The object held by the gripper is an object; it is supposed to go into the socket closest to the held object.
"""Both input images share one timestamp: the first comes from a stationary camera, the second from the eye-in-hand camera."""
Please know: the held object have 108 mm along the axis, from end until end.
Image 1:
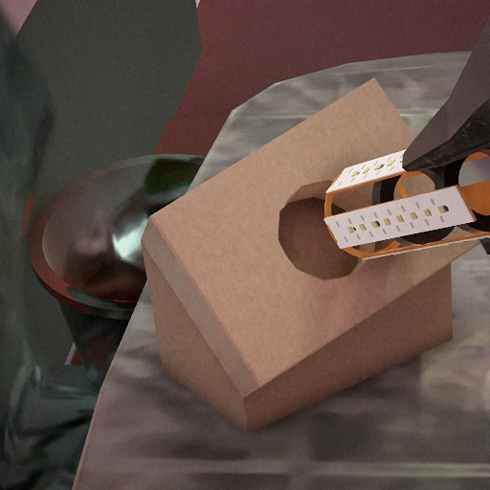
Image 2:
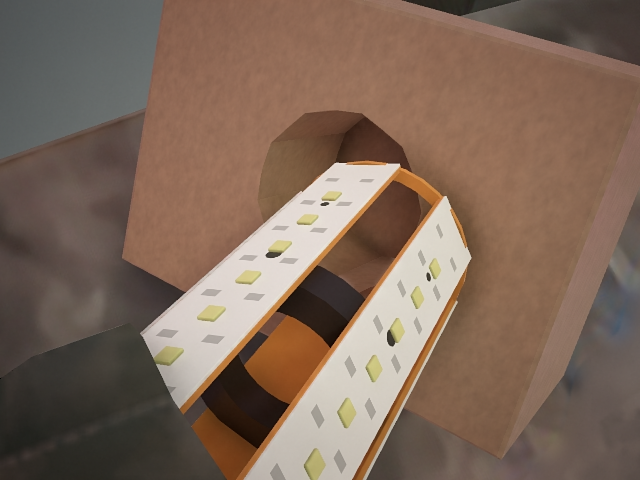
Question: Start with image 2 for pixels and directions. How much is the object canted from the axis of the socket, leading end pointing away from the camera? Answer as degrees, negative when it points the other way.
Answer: 0.6
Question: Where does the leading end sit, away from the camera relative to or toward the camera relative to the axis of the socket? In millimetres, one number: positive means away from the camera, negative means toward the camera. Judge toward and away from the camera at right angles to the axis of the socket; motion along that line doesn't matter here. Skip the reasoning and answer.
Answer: -10.8
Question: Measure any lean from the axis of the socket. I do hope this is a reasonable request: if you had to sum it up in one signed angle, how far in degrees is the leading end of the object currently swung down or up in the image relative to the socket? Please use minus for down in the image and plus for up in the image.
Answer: +15.3°
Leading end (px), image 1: x=367, y=211
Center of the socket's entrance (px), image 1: x=327, y=229
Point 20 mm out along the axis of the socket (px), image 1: x=336, y=220
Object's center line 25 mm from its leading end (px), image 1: x=395, y=205
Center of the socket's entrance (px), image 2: x=334, y=202
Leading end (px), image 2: x=376, y=248
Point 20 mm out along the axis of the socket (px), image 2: x=285, y=216
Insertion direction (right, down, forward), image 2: [0.51, -0.18, 0.84]
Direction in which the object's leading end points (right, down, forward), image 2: [0.40, -0.42, 0.81]
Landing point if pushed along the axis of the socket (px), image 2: x=392, y=241
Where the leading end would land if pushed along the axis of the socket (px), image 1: x=363, y=215
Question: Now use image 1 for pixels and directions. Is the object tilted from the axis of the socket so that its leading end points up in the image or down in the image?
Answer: Up
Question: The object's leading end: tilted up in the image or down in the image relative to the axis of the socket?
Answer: Up
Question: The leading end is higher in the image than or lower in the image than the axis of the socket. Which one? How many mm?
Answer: 6.4 mm higher
